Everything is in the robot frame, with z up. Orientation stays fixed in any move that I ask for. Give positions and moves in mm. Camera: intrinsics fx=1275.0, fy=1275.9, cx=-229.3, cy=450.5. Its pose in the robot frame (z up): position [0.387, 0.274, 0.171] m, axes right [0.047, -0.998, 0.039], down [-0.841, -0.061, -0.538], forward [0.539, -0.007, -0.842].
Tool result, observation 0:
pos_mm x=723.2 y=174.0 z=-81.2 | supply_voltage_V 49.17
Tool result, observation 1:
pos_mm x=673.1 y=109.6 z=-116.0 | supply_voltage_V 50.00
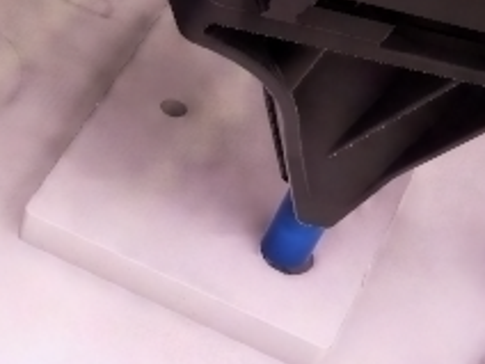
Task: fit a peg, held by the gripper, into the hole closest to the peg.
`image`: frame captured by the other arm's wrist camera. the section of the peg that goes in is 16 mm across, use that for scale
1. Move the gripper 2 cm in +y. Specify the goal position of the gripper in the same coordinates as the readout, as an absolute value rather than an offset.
x=673.1 y=129.6 z=-116.0
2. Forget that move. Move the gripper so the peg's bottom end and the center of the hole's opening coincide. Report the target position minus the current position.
x=-0.3 y=-1.7 z=-1.8
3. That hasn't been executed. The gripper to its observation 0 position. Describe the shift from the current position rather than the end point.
x=50.1 y=64.4 z=34.8
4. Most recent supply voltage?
50.00 V
